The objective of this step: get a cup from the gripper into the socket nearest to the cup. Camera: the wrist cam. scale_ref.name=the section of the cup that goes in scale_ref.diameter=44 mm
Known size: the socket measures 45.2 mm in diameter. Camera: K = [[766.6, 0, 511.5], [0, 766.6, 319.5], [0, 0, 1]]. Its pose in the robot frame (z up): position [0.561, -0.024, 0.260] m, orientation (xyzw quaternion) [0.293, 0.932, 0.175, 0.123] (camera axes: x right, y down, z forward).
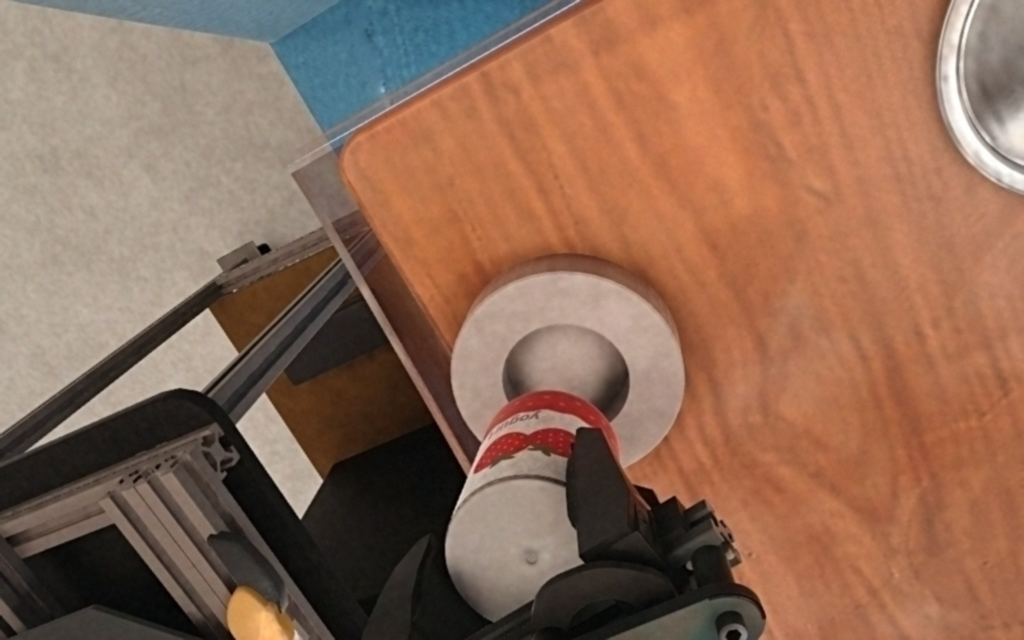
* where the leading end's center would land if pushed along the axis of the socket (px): (557, 404)
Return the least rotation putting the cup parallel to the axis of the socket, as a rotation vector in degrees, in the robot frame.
[-6, 4, 0]
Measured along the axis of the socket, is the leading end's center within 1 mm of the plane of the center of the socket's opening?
no
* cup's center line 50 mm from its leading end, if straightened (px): (535, 557)
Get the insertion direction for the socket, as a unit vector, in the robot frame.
[0.00, 0.00, -1.00]
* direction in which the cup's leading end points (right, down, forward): [0.13, -0.28, 0.95]
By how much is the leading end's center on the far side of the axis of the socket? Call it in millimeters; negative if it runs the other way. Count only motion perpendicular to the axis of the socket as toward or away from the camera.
+9.4
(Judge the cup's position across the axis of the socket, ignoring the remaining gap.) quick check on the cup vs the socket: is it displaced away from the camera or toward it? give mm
away from the camera, 9.4 mm
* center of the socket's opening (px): (565, 382)
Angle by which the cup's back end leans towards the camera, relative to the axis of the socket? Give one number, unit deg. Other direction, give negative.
+7
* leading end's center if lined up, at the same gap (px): (559, 428)
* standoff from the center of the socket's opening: 31.2 mm
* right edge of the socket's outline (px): (629, 391)
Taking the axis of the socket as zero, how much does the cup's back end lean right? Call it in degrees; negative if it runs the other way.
-1
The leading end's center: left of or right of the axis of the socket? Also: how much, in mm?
left, 1.5 mm
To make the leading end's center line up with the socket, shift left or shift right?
right
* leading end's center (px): (551, 452)
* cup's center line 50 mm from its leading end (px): (535, 536)
